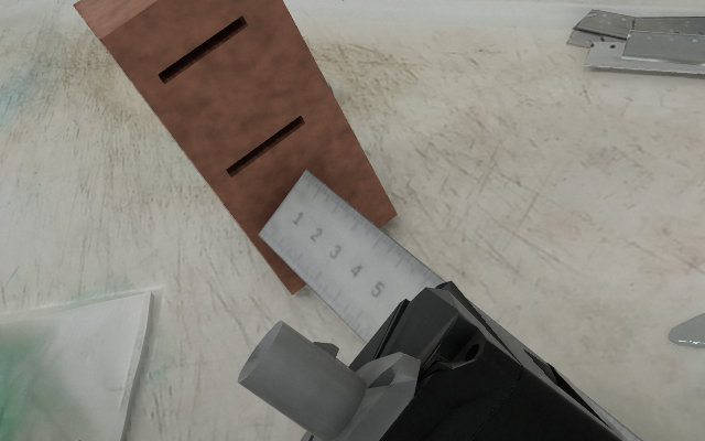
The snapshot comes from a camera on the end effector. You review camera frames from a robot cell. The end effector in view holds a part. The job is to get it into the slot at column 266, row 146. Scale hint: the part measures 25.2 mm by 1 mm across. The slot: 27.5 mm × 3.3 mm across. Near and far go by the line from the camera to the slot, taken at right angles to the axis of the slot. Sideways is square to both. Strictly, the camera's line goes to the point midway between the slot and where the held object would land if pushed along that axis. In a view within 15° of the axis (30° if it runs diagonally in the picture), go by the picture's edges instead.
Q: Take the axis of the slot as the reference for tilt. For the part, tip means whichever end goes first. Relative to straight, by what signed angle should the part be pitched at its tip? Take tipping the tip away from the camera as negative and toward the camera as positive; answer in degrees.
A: -6.7°
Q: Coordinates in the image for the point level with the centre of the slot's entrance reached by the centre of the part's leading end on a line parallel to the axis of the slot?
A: x=278, y=198
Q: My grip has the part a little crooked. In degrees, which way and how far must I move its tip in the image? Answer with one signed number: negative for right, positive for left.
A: -3.4°
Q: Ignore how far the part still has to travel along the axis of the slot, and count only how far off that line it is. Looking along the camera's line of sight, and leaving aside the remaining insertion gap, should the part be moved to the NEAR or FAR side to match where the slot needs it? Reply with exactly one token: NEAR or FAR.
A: NEAR
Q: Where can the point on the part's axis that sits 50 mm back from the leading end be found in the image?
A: x=379, y=289
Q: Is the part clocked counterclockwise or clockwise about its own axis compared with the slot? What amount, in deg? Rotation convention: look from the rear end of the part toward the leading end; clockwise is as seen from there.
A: counterclockwise, 19.0°
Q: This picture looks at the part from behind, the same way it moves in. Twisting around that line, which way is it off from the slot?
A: Counterclockwise.
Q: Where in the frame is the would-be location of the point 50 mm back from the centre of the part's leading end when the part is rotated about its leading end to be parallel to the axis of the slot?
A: x=360, y=287
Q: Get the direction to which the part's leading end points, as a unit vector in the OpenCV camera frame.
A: [-0.57, -0.47, 0.67]
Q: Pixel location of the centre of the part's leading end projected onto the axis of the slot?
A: x=270, y=150
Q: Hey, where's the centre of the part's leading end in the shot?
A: x=282, y=202
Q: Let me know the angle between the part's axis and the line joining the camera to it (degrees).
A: 42.6°
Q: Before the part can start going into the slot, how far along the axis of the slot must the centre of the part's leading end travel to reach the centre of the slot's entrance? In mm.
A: 3.2 mm
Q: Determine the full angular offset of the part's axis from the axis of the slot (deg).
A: 7.5°
